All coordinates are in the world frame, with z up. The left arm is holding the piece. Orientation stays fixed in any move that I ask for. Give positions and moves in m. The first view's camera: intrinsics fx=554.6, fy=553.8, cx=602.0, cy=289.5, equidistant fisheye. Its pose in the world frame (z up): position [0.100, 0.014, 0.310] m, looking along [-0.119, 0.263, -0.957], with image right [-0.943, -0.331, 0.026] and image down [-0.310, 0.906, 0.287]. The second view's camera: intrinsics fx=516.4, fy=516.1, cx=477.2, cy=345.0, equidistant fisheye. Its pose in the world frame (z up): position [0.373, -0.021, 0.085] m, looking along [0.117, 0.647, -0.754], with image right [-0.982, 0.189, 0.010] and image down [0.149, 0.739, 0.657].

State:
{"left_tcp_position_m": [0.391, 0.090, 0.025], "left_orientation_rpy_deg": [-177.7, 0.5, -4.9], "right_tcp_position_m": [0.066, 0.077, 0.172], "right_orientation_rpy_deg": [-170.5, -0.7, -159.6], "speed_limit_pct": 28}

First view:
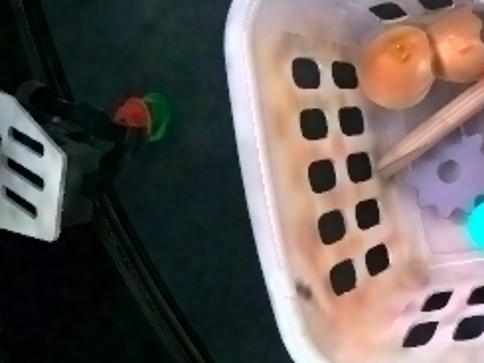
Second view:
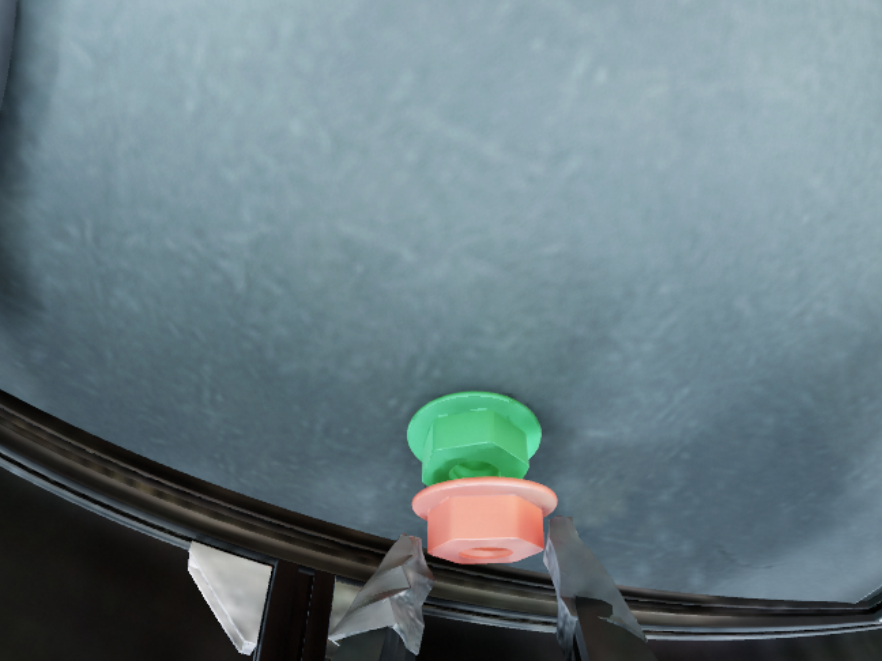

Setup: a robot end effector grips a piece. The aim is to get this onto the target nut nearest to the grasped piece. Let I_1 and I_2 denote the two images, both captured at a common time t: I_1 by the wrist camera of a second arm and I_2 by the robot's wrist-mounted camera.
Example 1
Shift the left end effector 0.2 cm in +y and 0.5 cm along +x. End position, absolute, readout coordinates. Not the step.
[0.396, 0.092, 0.025]
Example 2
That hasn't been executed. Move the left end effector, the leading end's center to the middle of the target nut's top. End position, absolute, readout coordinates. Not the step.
[0.393, 0.088, 0.019]
